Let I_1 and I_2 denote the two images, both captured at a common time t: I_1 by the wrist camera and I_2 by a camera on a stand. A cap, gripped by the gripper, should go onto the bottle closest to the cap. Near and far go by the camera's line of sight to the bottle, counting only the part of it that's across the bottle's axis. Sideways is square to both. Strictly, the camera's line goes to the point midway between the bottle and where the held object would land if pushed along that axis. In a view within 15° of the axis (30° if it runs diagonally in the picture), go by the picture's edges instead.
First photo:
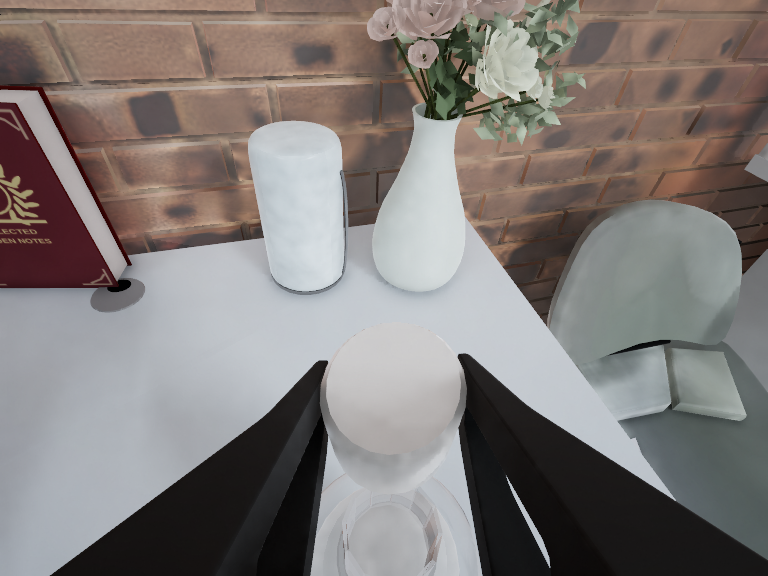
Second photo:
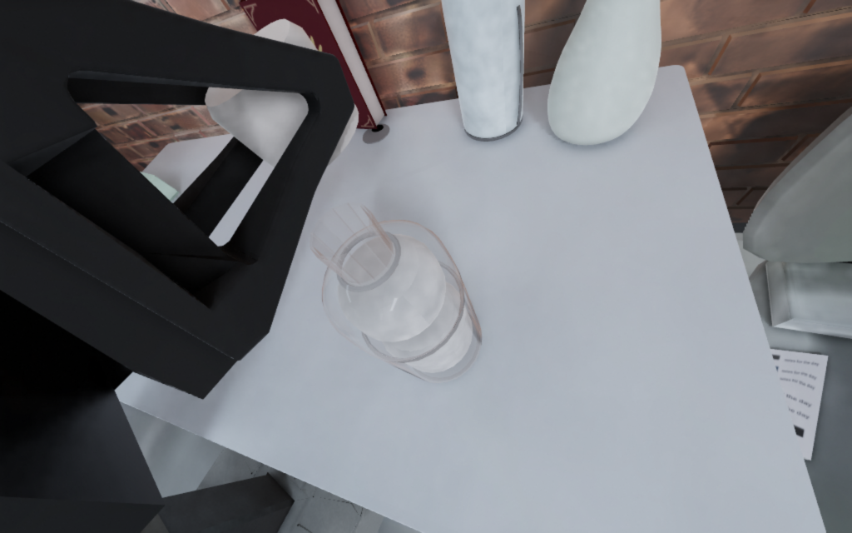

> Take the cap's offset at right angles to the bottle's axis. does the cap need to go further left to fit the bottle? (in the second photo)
yes
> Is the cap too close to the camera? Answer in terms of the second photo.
No.
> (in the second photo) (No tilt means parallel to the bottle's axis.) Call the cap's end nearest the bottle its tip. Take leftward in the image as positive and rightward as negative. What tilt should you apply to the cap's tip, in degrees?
9°
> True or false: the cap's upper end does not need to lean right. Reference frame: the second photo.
false
